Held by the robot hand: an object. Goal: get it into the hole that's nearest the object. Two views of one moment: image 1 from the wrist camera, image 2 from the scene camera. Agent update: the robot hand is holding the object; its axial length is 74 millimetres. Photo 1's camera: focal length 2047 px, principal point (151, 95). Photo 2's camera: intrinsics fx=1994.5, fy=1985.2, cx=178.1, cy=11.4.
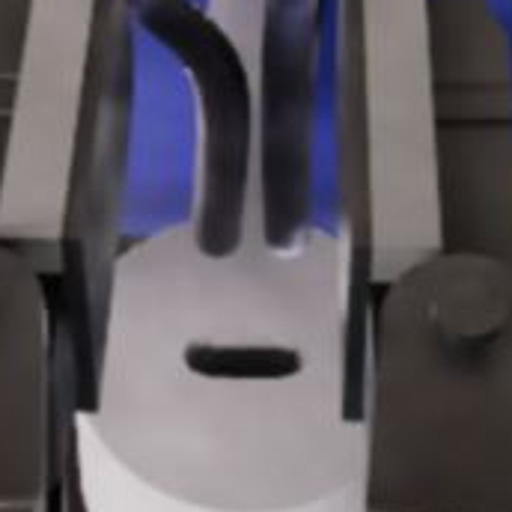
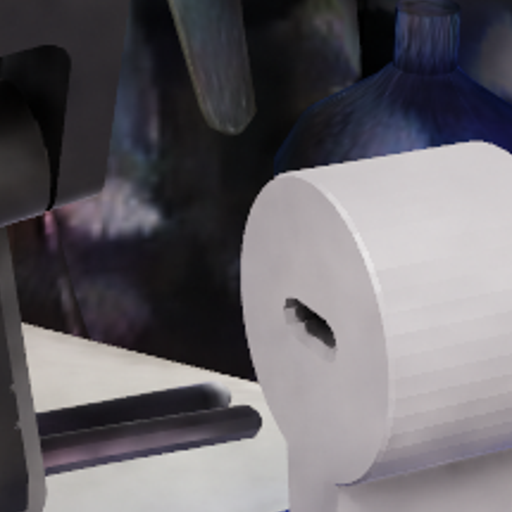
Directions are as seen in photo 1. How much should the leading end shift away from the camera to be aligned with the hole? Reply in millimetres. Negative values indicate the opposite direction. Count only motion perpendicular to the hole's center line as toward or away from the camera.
-8.4
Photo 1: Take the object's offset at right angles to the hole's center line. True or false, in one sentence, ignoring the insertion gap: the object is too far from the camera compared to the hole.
True, it is too far from the camera.
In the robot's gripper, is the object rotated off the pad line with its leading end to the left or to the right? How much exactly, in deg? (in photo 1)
left, 2°
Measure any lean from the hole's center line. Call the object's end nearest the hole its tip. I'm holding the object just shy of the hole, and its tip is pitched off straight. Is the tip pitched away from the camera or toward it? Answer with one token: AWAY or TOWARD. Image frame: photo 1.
AWAY
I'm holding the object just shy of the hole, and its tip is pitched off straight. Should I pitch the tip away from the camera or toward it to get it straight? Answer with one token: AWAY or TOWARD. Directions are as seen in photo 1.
TOWARD
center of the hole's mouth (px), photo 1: (244, 356)
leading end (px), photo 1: (251, 248)
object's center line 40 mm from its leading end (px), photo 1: (264, 28)
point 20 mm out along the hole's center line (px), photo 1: (250, 258)
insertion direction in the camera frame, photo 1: [0.01, 0.59, 0.81]
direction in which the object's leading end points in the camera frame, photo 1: [0.01, 0.56, 0.83]
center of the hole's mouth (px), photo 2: (309, 328)
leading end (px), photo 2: (244, 406)
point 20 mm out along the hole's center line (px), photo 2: (154, 360)
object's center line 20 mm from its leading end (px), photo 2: (85, 434)
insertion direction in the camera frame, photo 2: [0.91, -0.12, 0.40]
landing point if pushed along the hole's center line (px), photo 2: (307, 393)
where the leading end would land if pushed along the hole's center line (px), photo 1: (249, 288)
